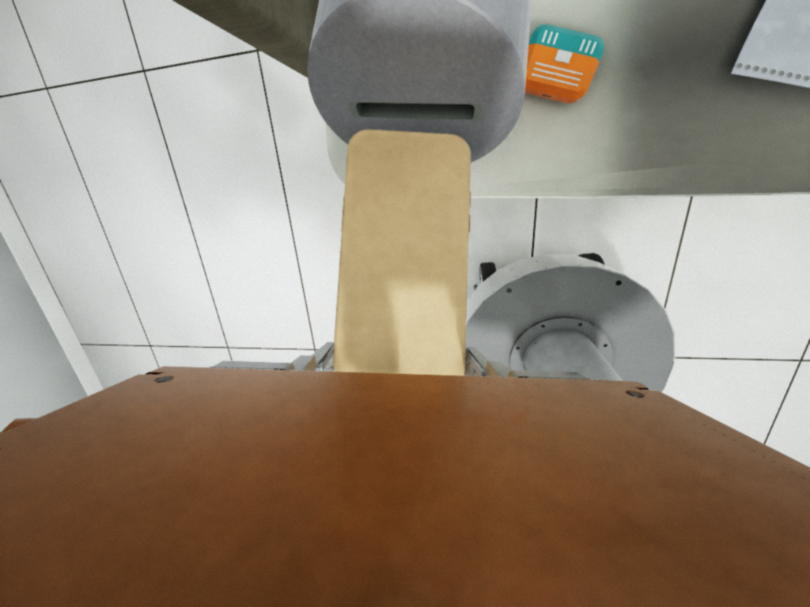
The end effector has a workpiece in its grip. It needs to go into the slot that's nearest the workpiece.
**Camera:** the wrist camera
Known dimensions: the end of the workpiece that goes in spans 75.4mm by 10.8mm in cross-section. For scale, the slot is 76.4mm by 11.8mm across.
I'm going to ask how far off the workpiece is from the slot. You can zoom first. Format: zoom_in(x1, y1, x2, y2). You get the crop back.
zoom_in(160, 0, 590, 430)
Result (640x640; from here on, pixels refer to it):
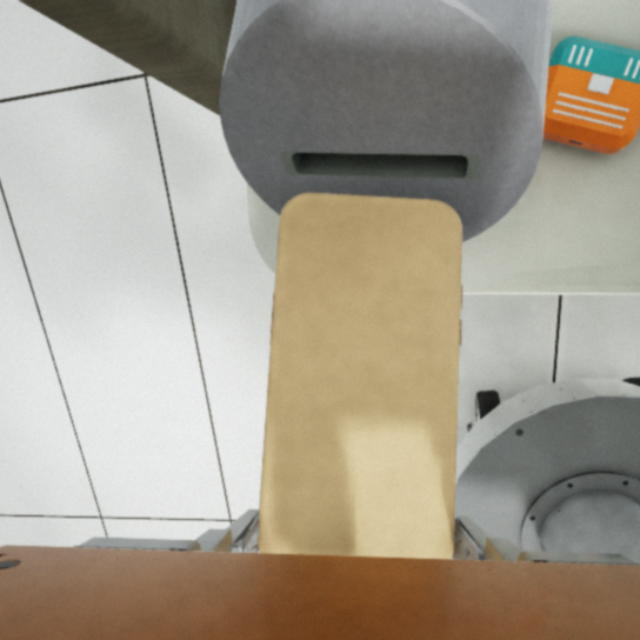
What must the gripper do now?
Swing the workpiece's tail end 4.6° left and 2.1° closer to the camera, pivoting on its leading end. Twist it 8.1° counterclockwise, as seen from its tail end. Move the workpiece 4.3 mm farther from the camera. Then push it straight in.
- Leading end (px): (372, 201)
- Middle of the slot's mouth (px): (378, 165)
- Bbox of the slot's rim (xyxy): [289, 152, 469, 177]
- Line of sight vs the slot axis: 48.9°
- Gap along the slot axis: 20.7 mm
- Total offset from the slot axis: 4.3 mm
